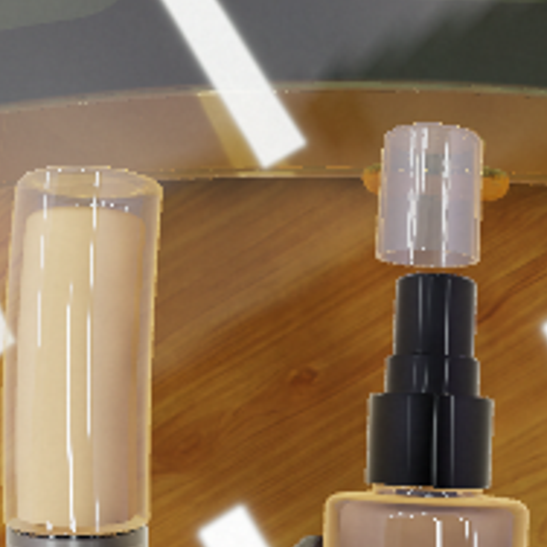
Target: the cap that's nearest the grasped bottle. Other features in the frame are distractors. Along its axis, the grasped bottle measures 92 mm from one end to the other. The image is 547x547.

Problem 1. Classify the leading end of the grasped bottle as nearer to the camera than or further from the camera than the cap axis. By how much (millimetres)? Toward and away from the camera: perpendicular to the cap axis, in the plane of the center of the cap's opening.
Can't tell exactly from this view: probably between 9.0 mm nearer and 5.0 mm further. A closer look or another angle would help.
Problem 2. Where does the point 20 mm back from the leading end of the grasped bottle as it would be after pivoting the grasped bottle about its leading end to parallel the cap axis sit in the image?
(431, 388)
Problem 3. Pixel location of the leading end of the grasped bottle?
(436, 280)
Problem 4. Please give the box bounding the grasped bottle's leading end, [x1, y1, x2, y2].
[396, 271, 476, 288]
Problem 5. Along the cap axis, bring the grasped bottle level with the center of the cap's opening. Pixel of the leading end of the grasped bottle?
(437, 257)
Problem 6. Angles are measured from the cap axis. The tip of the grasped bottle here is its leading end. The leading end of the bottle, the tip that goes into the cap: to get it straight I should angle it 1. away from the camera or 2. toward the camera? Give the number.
2
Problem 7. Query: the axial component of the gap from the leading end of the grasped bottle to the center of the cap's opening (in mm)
4.4 mm
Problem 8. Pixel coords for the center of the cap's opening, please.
(427, 258)
